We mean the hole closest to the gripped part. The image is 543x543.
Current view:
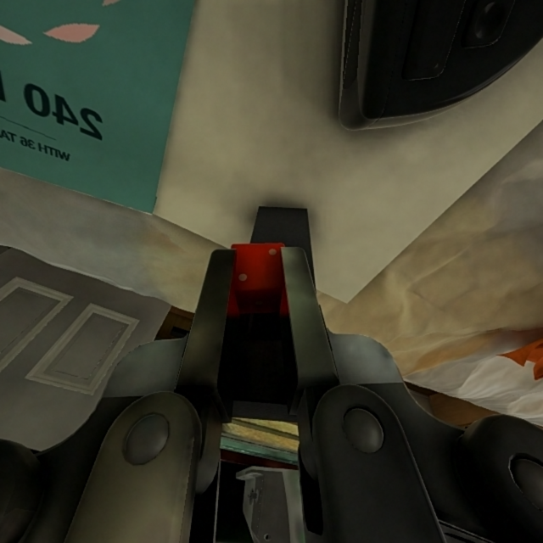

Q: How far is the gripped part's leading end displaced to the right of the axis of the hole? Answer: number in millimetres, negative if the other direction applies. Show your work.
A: Leading end at (259, 291), hole at (275, 317)
Gap along the axis ≈ 9.8 mm
Pushed straight in, it lands at (259, 310)
Its miss has a component of 16.1 px left
Scale that way ≈ 2.77 px/mm
Offset = 16.1 / 2.77 = 5.8 mm
=> -5.8

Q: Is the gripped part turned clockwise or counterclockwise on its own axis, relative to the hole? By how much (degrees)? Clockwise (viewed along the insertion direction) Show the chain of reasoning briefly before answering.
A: Across its leading end, its midline runs from (235, 292) to (282, 291)
Matched to the hole, that would run from (235, 289) to (282, 293)
So it's rolled about 7° counterclockwise
=> counterclockwise, 7°

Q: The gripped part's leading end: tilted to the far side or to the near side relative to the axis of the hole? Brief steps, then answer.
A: Leading end at (259, 291)
10 mm back along its center line: (258, 275)
If it were straight, that would be at (258, 269)
The difference has a component of 5.5 px to the near side
At about 2.22 px/mm, that's 5.5 / 2.22 = 2.5 mm
Its rear end leans asin(2.5 / 10) = 14° that way, so its leading end points to the far side
=> far side

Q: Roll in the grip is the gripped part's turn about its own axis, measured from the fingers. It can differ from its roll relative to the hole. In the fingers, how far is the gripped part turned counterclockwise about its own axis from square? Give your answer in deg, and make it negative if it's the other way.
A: 1

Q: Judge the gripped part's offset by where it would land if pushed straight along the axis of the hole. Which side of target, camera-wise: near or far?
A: Far.

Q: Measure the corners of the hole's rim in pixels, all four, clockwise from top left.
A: (253, 296), (300, 299), (301, 342), (246, 338)
